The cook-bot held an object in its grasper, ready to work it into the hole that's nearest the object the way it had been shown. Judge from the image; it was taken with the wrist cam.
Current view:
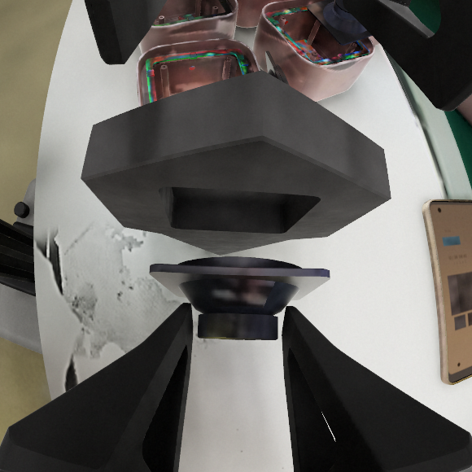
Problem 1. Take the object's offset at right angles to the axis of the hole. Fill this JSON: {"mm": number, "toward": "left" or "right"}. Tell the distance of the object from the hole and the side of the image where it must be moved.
{"mm": 2.4, "toward": "left"}
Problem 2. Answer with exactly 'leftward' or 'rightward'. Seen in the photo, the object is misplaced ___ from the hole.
rightward
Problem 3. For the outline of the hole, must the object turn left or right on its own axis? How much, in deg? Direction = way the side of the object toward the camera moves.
right, 6 degrees
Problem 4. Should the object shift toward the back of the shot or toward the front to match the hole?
Toward the back
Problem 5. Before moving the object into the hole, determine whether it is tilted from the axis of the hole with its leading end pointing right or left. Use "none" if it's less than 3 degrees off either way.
none
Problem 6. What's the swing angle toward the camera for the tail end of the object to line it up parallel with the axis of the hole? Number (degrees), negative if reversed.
-6
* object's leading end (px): (239, 270)
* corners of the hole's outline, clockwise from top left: (156, 186), (324, 197), (283, 234), (171, 228)
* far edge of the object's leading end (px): (238, 282)
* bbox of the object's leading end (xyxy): [174, 253, 304, 282]
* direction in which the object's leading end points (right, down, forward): [0.02, -0.94, 0.35]
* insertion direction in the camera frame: [0.01, -0.97, 0.25]
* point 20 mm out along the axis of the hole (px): (233, 266)
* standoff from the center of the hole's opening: 22.4 mm
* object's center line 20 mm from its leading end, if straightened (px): (238, 326)
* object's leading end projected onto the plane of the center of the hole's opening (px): (240, 211)
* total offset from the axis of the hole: 5.8 mm
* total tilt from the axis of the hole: 6 degrees
